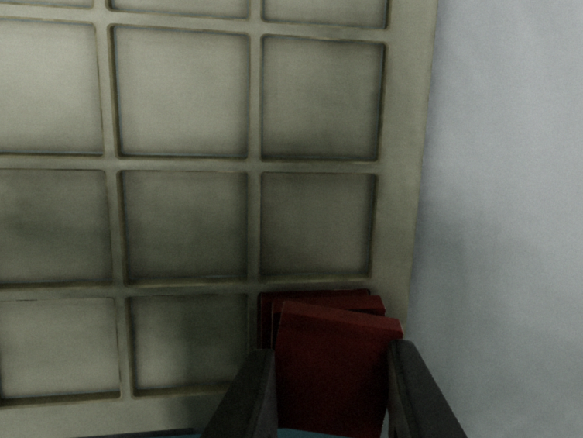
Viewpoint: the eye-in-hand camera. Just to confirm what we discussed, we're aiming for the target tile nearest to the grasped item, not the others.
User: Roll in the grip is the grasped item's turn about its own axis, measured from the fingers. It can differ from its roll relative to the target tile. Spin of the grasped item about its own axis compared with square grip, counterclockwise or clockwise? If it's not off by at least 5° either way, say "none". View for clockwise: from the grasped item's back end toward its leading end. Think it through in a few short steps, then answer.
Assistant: Across its leading end, its midline runs from [273, 354] to [388, 372]
Square in the fingers, that would run from [273, 365] to [389, 360]
So it's rolled about 12° clockwise
So: Clockwise

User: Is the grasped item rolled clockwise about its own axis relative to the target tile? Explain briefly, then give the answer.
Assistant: Across its leading end, its midline runs from [273, 354] to [388, 372]
Matched to the target tile, that would run from [273, 361] to [389, 364]
So it's rolled about 8° clockwise
So: Yes

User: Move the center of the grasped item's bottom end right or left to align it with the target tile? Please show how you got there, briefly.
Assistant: Leading end at [331, 363], target tile at [327, 359]
Gap along the axis ≈ 4.0 mm
Pushed straight on, it lands at [329, 350]
Its miss has a component of 3.1 px right
Scale that way ≈ 4.5 px/mm
Offset = 3.1 / 4.5 = 0.7 mm
So: Left

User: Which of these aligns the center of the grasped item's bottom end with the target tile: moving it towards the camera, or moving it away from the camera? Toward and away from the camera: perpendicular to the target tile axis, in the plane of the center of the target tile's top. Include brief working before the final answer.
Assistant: Leading end at [331, 363], target tile at [327, 359]
Gap along the axis ≈ 4.0 mm
Pushed straight on, it lands at [329, 350]
Its miss has a component of 8.2 px towards the camera
Scale that way ≈ 3.79 px/mm
Offset = 8.2 / 3.79 = 2.2 mm
So: Away

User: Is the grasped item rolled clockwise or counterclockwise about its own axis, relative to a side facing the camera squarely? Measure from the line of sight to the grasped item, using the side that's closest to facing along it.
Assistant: Clockwise

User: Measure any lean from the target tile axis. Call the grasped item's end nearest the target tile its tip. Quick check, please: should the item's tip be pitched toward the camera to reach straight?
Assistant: Yes

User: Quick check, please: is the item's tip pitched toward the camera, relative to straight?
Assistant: No

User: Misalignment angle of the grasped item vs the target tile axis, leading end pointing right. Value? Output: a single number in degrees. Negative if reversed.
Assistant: 6
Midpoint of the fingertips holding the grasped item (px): [331, 362]
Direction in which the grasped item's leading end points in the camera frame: [-0.04, -0.14, 0.99]
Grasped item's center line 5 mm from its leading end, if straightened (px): [334, 379]
